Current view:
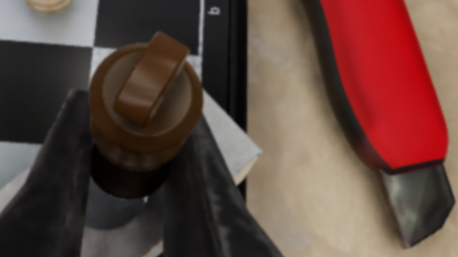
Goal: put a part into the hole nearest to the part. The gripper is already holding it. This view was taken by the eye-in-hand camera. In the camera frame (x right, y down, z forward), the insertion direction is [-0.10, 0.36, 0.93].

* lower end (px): [128, 160]
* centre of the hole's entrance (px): [105, 187]
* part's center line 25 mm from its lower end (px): [137, 130]
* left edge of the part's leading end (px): [87, 161]
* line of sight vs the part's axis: 12.9 degrees
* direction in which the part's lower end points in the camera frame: [-0.15, 0.28, 0.95]
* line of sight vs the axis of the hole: 14.5 degrees
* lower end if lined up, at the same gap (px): [104, 174]
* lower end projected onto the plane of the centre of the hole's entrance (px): [128, 173]

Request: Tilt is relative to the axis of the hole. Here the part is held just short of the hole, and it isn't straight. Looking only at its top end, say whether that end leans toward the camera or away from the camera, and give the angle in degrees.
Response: Toward the camera, 4.6°

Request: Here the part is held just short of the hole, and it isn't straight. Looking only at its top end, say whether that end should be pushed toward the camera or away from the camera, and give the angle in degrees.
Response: Away from the camera, 4.6°

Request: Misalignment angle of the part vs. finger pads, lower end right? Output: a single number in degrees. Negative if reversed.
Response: 0.0

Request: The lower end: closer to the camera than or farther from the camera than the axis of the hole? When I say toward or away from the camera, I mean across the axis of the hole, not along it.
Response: farther

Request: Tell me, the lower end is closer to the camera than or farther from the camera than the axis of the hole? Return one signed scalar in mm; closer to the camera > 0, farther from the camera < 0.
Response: -3

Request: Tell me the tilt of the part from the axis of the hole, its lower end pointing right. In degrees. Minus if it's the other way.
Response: -2.7

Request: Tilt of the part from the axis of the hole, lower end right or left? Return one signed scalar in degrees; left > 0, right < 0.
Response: 2.7
